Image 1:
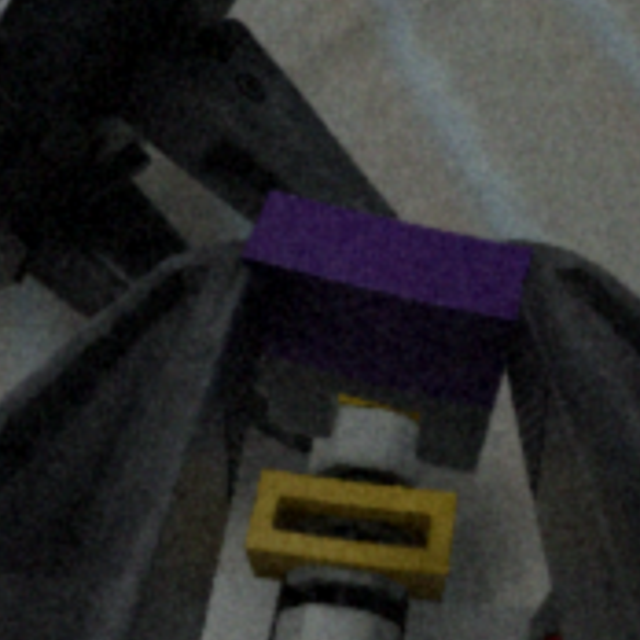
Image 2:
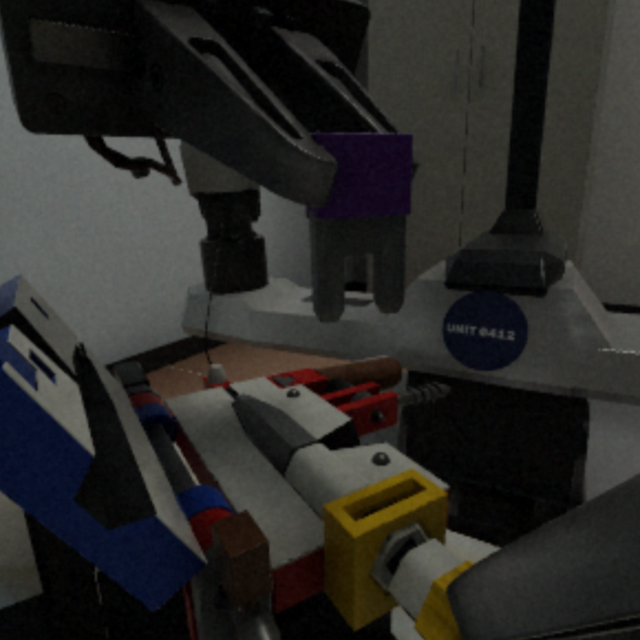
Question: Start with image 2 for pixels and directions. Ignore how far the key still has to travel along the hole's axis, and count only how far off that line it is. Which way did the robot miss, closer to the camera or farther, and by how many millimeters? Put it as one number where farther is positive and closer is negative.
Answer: +3 mm
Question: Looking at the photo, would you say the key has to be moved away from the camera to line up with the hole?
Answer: No
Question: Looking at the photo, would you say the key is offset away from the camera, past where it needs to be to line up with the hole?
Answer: Yes
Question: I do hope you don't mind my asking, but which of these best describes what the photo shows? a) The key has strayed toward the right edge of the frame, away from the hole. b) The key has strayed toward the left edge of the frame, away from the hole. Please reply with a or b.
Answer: b
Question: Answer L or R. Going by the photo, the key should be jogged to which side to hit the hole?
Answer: R
